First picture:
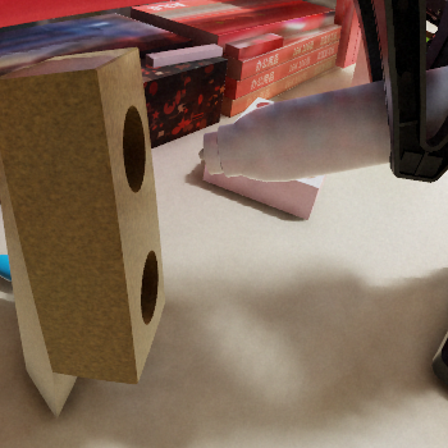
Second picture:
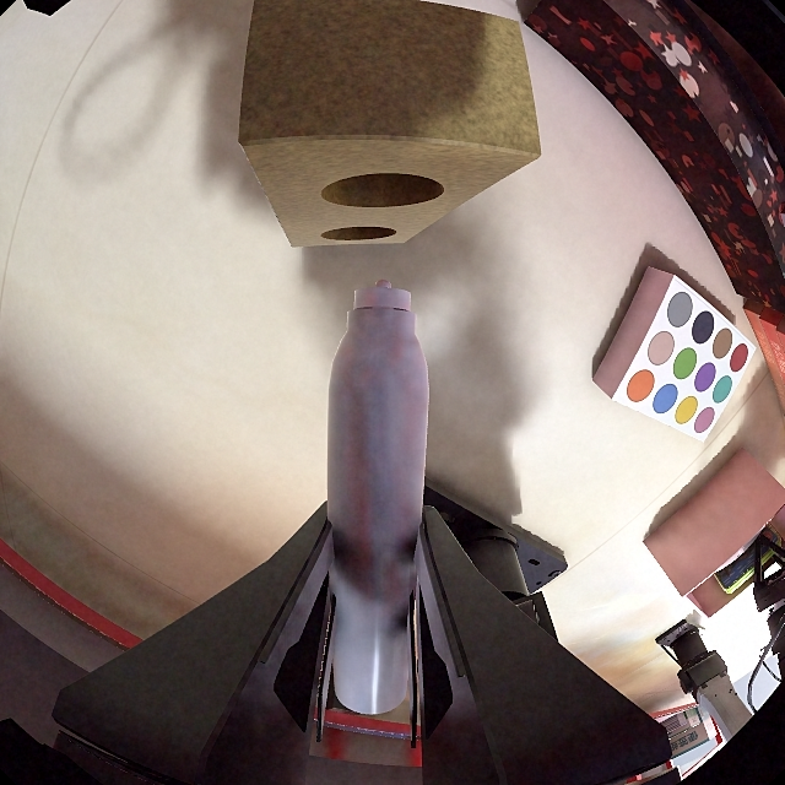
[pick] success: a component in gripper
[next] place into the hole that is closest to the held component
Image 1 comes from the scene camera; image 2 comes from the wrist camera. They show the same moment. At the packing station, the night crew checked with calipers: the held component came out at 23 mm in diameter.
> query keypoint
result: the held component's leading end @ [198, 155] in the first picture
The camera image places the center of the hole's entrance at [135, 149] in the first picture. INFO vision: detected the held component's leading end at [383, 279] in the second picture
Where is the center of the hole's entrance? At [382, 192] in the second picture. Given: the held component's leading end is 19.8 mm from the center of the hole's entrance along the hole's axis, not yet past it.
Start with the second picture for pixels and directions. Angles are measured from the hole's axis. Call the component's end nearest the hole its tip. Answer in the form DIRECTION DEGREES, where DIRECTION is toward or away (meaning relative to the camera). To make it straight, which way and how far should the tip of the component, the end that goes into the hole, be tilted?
toward 9
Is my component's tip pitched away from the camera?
Yes.
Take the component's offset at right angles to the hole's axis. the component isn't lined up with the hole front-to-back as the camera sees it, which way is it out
back, away from the camera
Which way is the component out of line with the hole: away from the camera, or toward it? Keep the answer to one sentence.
It is out of line away from the camera.
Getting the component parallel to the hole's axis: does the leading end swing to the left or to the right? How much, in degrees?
Left, 4°
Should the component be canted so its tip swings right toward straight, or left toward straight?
Left
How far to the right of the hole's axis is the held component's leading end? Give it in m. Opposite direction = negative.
-0.0005
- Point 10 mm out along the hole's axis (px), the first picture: [166, 147]
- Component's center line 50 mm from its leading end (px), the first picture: [361, 126]
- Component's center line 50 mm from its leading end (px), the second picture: [375, 492]
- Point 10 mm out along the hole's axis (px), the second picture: [384, 235]
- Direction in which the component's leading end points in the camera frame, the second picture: [0.04, -1.00, -0.09]
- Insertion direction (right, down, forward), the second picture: [-0.04, -0.97, -0.24]
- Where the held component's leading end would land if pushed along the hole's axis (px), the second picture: [380, 196]
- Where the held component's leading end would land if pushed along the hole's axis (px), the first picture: [136, 158]
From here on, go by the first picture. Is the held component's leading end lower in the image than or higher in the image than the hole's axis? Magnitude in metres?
Lower, 0.0029 m
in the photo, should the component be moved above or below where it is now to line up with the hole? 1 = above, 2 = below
1
